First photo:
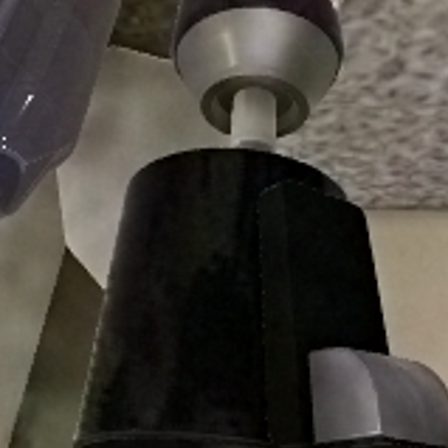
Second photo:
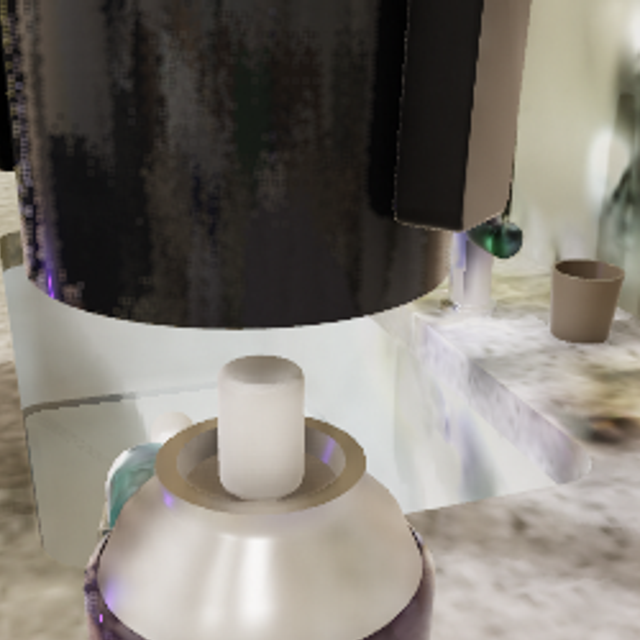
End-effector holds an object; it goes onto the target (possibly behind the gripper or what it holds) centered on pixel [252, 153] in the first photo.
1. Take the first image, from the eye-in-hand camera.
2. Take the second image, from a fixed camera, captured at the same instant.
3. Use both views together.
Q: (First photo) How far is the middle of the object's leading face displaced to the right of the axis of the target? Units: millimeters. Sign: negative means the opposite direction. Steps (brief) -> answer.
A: Leading end at (236, 209), target at (252, 153)
Gap along the axis ≈ 17.1 mm
Pushed straight on, it lands at (240, 146)
Its miss has a component of 12.8 px to the left
Scale that way ≈ 3.9 px/mm
Offset = 12.8 / 3.9 = 3.3 mm
So: -3.3
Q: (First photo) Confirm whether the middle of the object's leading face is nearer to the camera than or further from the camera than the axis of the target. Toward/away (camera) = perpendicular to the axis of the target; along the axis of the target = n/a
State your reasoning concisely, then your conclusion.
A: The first photo: leading end at (236, 209), target at (252, 153)
The second photo: leading end at (242, 255), target at (260, 368)
Let g be the gap along the axis, d the offset away from the first photo's camera, and s the offset to the right in the first photo
s ≈ -3.3 mm
In the first photo it looks 13.0 mm out along the axis: 0.84 g + 0.54 d + 0.01 s = 13.0
In the second photo it looks -2.1 mm across the axis (right is positive): 0.99 d - 0.16 s = -2.1
Solving: g = 17.2 mm, d = -2.7 mm
So: nearer
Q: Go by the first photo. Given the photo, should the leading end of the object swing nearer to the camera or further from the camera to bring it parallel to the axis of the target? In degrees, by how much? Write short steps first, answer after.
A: Leading end at (236, 209)
30 mm back along its center line: (227, 355)
If it were straight, that would be at (227, 355)
The difference has a component of 0.1 px nearer to the camera
At about 1.58 px/mm, that's 0.1 / 1.58 = 0.1 mm
Its rear end leans asin(0.1 / 30) = 0° that way
So: 0°
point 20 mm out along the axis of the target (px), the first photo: (249, 228)
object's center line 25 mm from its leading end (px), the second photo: (239, 45)
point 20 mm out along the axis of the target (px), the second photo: (259, 225)
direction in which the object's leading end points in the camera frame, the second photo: [-0.03, 0.92, 0.40]
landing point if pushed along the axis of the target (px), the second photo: (244, 379)
